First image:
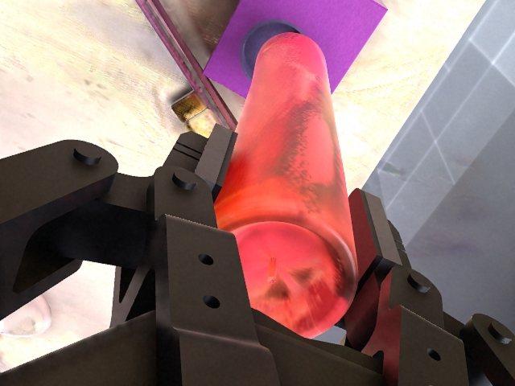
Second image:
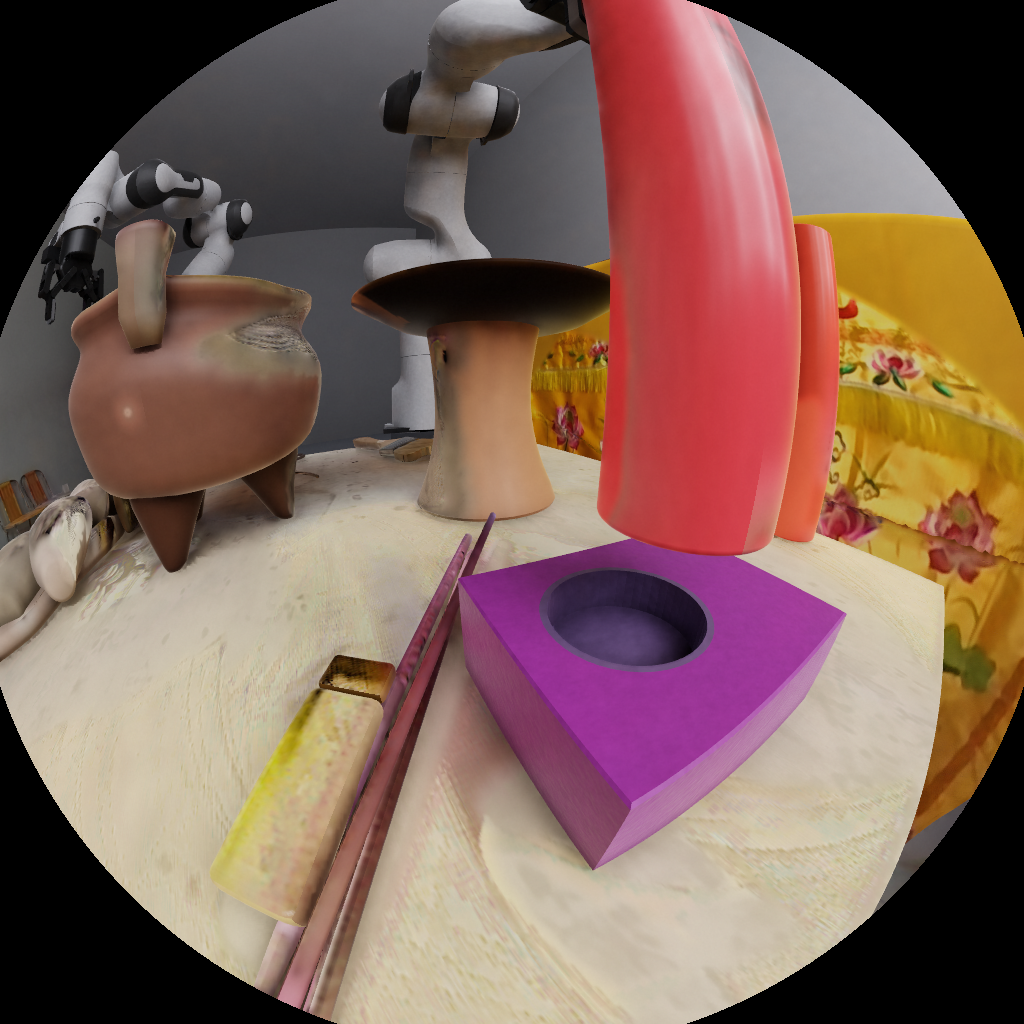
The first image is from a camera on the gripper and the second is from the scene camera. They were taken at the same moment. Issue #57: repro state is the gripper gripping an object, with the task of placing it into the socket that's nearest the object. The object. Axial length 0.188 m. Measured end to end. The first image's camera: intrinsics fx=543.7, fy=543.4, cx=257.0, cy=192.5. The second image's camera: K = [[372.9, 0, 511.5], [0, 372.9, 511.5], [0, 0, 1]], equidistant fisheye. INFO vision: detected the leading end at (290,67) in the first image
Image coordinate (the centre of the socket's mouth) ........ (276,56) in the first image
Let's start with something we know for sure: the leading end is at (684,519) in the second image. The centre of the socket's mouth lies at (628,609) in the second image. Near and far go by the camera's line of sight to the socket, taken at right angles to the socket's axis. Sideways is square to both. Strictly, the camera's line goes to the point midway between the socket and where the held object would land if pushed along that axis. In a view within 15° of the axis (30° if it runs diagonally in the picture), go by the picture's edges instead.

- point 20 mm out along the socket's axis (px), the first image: (274,66)
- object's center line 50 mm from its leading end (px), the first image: (287,96)
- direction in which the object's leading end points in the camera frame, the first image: [0.09, -0.46, 0.88]
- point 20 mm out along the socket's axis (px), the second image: (640,530)
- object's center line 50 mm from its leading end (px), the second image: (698,268)
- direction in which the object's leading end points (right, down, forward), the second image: [-0.01, 0.95, 0.32]
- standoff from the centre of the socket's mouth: 24 mm
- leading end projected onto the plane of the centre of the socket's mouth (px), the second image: (665,618)
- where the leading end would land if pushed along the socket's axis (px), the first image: (292,55)
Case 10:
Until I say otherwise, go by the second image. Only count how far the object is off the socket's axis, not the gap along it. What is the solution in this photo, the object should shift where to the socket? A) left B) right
A
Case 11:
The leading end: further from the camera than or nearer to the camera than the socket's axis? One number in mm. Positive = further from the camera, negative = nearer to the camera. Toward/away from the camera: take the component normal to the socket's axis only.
-1
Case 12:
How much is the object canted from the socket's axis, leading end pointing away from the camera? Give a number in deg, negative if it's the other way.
-1
